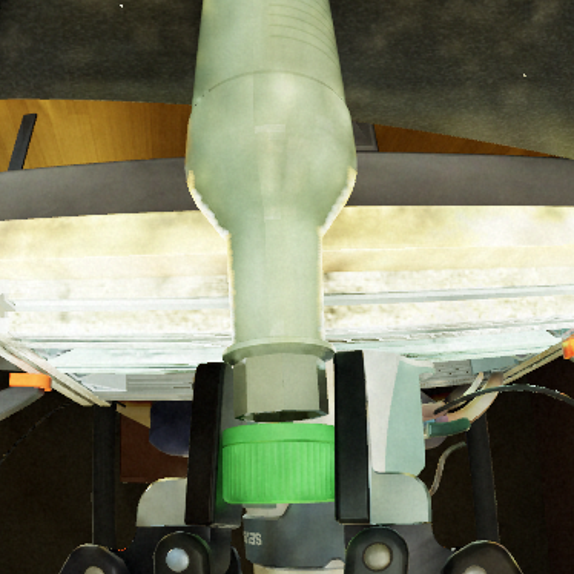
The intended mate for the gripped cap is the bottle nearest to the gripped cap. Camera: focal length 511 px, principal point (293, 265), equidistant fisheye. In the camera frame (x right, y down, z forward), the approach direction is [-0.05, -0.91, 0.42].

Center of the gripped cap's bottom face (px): (282, 431)
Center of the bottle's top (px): (282, 416)
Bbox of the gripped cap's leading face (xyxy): [222, 422, 342, 439]
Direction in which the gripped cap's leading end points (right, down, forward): [-0.03, -0.89, 0.45]
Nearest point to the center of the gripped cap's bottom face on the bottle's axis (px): (282, 432)
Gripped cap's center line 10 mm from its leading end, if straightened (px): (285, 476)
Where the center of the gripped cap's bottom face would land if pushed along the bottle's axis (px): (281, 415)
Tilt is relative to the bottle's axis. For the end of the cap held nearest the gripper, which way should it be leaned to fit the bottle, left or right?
right
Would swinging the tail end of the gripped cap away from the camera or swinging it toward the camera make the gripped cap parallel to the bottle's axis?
Away
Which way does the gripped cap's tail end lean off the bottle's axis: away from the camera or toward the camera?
Toward
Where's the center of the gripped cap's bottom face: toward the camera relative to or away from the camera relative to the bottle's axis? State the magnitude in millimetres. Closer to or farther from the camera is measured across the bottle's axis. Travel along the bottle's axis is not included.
Hard to tell from this view: probably between 6 mm toward and 6 mm away. A closer look or another angle would help.
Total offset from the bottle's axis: 2 mm
